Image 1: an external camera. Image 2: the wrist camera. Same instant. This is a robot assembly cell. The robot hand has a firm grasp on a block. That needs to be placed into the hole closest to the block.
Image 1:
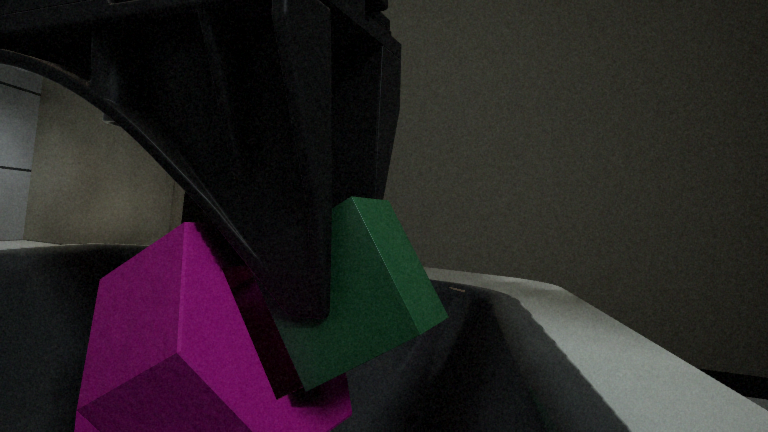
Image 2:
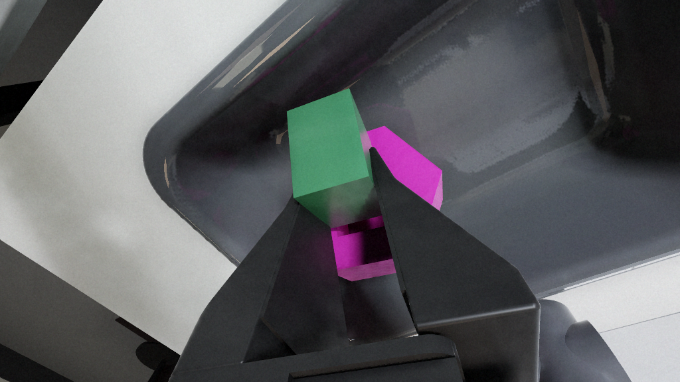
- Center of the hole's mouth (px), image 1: [275, 324]
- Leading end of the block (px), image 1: [300, 317]
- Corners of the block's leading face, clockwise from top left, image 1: [246, 261], [296, 256], [348, 367], [305, 392]
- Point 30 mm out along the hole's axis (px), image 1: [357, 279]
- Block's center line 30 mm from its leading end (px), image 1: [384, 270]
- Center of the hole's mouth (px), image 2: [358, 192]
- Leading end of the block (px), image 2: [351, 183]
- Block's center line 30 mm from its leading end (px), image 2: [329, 148]
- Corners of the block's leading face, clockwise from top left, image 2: [321, 157], [370, 141], [388, 213], [330, 228]
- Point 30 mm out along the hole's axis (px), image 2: [338, 162]
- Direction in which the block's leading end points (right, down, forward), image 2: [0.32, 0.40, 0.86]
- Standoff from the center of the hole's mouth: 8.0 mm
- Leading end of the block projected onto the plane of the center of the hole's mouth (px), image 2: [356, 190]
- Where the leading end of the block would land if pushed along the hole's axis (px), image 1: [279, 328]
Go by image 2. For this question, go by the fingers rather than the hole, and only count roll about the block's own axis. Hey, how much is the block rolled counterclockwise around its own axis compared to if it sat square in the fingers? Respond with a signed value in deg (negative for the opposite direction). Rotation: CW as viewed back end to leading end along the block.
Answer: -0.2
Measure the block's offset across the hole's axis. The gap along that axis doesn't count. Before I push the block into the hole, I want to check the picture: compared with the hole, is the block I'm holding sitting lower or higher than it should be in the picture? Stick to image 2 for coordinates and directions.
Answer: higher
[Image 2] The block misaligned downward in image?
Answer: No
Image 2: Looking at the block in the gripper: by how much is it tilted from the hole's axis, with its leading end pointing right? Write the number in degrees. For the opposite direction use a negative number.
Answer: -0.5
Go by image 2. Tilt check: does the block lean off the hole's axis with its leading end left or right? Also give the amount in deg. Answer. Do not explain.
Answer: Left, 0.5°
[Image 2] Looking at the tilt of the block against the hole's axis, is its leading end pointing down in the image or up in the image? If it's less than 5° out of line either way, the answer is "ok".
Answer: ok
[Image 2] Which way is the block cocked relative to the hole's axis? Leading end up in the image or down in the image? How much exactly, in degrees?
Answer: Up, 0.3°
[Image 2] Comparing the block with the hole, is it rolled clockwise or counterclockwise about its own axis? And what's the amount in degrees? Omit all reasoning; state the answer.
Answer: Counterclockwise, 0.9°
